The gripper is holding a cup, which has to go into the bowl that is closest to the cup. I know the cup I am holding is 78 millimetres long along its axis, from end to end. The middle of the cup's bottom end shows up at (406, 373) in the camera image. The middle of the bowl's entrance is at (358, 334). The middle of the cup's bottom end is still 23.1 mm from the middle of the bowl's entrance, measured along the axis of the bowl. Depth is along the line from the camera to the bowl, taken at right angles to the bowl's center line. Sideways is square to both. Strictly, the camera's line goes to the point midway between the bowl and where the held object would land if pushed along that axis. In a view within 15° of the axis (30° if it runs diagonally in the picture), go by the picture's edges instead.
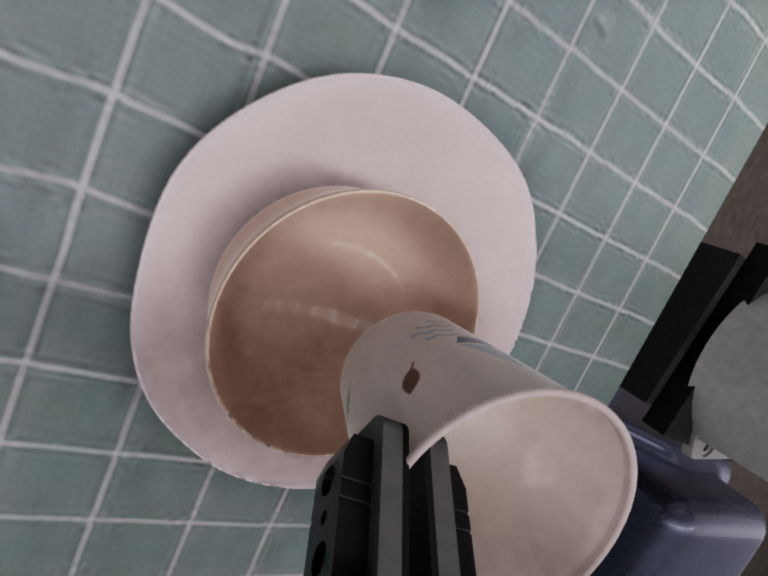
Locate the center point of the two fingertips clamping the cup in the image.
(391, 469)
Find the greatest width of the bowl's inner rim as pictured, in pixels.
289 px
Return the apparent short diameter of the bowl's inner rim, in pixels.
237 px
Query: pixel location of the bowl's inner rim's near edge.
(265, 233)
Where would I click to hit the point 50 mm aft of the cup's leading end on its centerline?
(463, 454)
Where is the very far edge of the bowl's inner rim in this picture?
(426, 409)
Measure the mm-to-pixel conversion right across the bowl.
2.5
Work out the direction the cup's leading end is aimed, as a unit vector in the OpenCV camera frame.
[-0.29, -0.32, 0.90]
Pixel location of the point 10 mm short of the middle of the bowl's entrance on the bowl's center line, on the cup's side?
(367, 345)
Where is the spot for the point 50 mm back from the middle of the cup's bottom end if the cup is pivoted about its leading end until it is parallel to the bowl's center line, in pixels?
(483, 456)
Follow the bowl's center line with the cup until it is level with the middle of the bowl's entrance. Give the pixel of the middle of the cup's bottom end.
(380, 345)
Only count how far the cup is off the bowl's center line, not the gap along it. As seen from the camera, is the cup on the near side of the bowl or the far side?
far
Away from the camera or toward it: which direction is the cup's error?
Away from the camera.
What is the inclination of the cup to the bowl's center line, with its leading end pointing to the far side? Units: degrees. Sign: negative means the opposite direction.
7
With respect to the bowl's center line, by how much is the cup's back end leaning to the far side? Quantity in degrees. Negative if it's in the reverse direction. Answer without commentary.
-7
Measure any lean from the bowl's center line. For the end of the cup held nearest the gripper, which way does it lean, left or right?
left
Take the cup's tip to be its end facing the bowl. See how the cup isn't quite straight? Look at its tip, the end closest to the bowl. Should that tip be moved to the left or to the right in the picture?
Left
